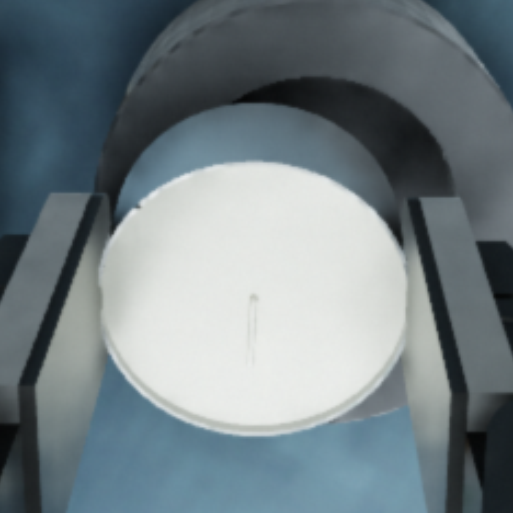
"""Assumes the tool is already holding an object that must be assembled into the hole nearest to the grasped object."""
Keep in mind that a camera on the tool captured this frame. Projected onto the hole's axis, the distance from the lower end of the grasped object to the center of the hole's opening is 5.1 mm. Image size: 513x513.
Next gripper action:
Swing the object's back end 9° toward the viewer, pivoting on its leading end. Move the object 8.0 mm to the right. Then push it straight in.
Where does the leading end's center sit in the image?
(257, 230)
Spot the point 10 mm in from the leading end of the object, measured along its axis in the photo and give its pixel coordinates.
(255, 277)
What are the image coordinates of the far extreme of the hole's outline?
(319, 352)
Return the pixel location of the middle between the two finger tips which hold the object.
(253, 290)
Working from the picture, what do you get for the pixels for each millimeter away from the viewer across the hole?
6.9
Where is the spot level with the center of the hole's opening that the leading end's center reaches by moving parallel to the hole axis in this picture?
(257, 214)
